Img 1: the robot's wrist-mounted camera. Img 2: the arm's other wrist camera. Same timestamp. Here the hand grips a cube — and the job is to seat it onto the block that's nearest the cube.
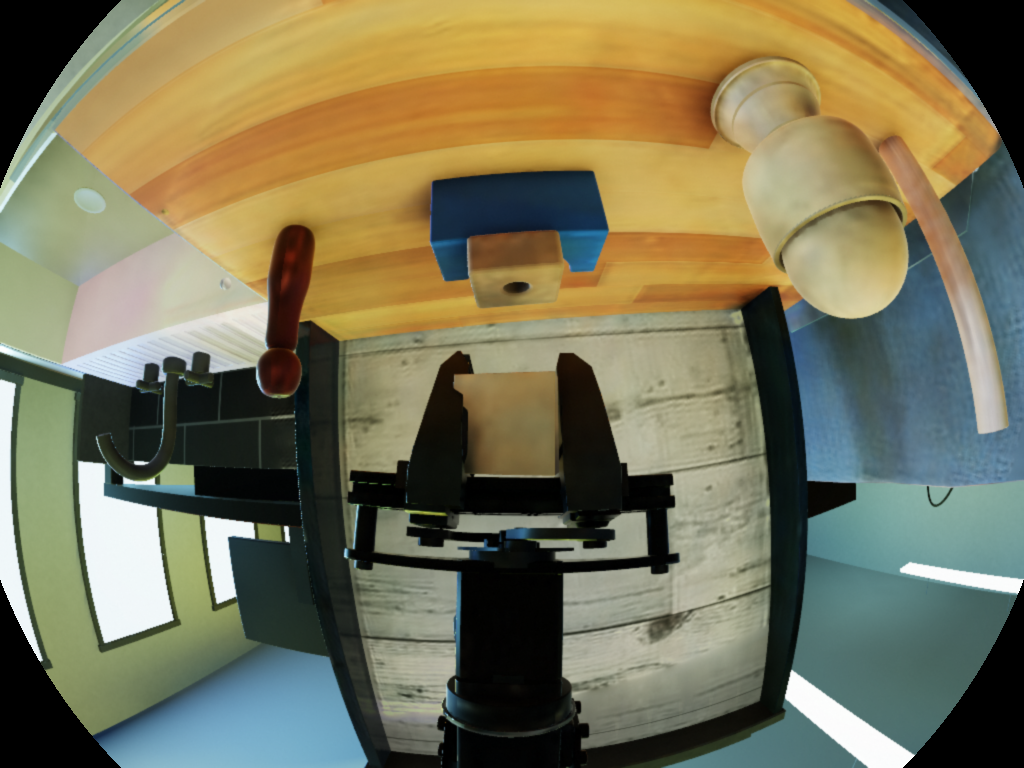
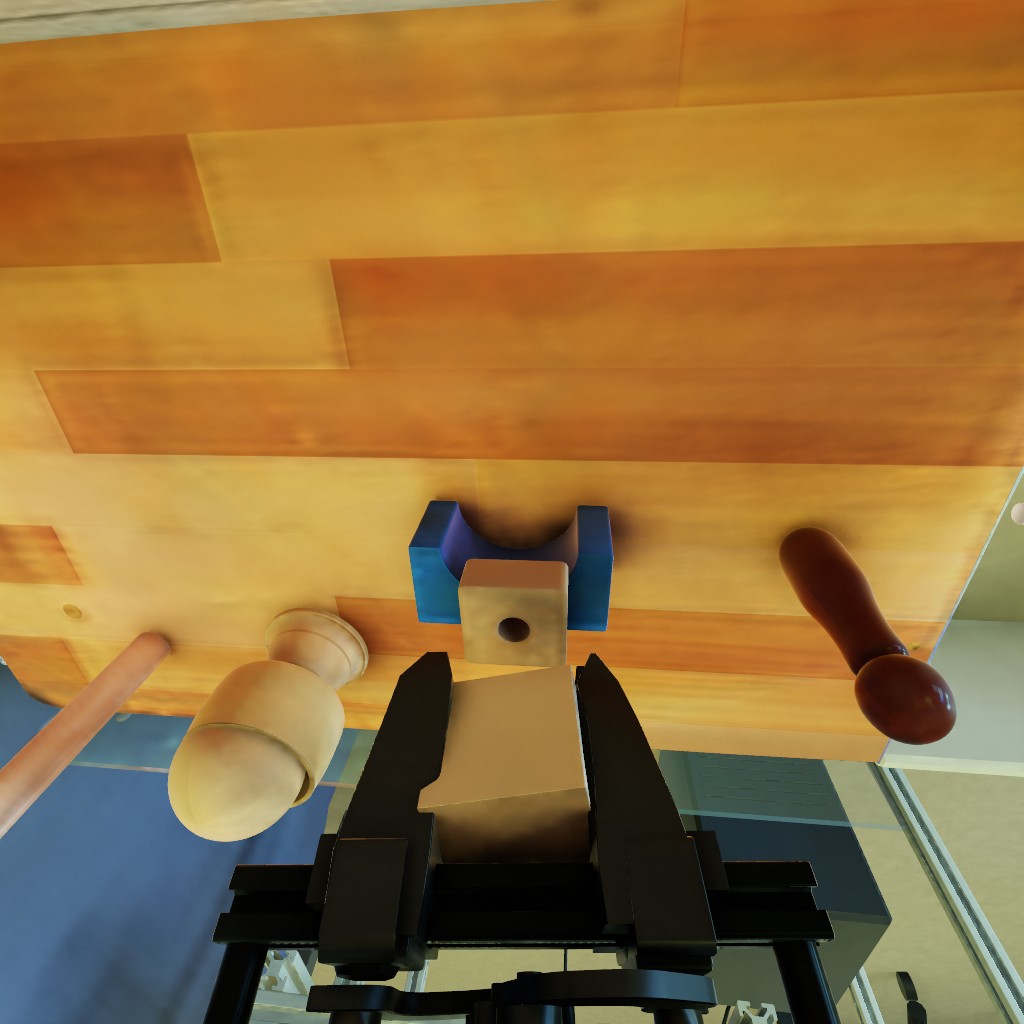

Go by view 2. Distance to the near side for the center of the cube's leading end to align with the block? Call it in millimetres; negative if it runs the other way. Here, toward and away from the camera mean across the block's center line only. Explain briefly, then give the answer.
View 2: leading end at (517, 719), block at (513, 630)
View 1: leading end at (513, 381), block at (517, 289)
Let g be the gap along the axis, d the offset away from view 2's camera, and s the offset to the right in view 2
s ≈ 3.9 mm
In view 2 it looks 19.7 mm out along the axis: 0.68 g + 0.73 d - 0.01 s = 19.7
In view 1 it looks 28.7 mm out along the axis: 0.9 g - 0.44 d - 0.07 s = 28.7
Solving: g = 31.2 mm, d = -2.0 mm
Answer: -2.0
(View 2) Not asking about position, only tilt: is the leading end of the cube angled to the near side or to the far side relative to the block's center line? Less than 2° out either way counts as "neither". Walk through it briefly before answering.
Leading end at (517, 719)
20 mm back along its center line: (517, 802)
If it were straight, that would be at (507, 804)
The difference has a component of 2.9 px to the near side
At about 2.98 px/mm, that's 2.9 / 2.98 = 1.0 mm
Its back end leans asin(1.0 / 20) = 3° that way, so its leading end points to the far side
Answer: Far side
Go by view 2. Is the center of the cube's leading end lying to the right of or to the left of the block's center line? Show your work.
Leading end at (517, 719), block at (513, 630)
Gap along the axis ≈ 31.2 mm
Pushed straight on, it lands at (527, 626)
Its miss has a component of 13.9 px right
Scale that way ≈ 3.57 px/mm
Offset = 13.9 / 3.57 = 3.9 mm
Answer: Right
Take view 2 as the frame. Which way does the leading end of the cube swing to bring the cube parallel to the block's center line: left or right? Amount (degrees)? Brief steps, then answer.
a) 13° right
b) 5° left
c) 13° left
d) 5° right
Leading end at (517, 719)
20 mm back along its center line: (517, 802)
If it were straight, that would be at (507, 804)
The difference has a component of 9.1 px right
At about 5.1 px/mm, that's 9.1 / 5.1 = 1.8 mm
Its back end leans asin(1.8 / 20) = 5° that way, so its leading end points left
Answer: d
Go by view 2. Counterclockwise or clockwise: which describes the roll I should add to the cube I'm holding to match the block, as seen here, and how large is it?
Clockwise, 10°.
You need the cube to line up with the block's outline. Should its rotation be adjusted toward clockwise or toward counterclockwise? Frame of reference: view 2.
It should be adjusted toward clockwise.
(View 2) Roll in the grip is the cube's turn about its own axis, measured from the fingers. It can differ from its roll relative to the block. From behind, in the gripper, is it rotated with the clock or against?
against
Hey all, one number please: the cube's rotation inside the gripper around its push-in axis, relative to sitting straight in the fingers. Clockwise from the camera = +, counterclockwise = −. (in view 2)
-11°
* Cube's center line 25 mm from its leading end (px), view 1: (512, 460)
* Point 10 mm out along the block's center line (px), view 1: (519, 316)
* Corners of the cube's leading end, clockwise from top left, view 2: (438, 684), (570, 663), (590, 752), (470, 768)
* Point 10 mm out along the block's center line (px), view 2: (509, 656)
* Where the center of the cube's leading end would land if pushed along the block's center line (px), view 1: (505, 292)
